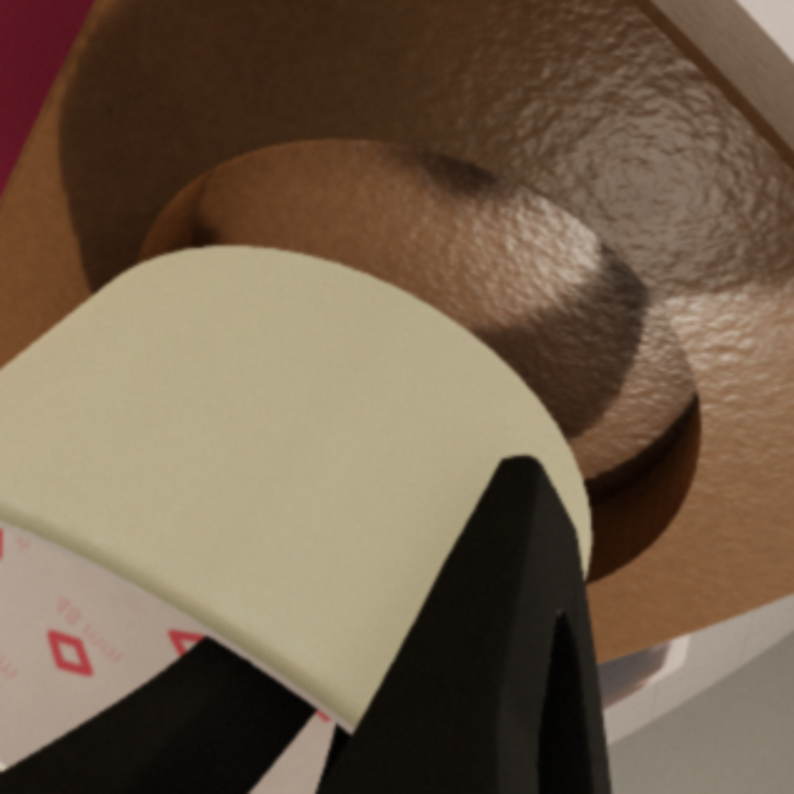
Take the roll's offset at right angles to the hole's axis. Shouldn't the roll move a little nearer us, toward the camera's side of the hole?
Yes

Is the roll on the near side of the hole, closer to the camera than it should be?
No

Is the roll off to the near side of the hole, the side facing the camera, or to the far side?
far

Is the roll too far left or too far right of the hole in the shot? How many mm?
Left, 5.4 mm

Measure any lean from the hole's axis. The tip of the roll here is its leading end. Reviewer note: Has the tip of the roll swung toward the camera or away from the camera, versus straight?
The tip has swung 6° away from the camera.

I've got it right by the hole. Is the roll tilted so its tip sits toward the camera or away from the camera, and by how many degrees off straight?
Tip away from the camera, 6°
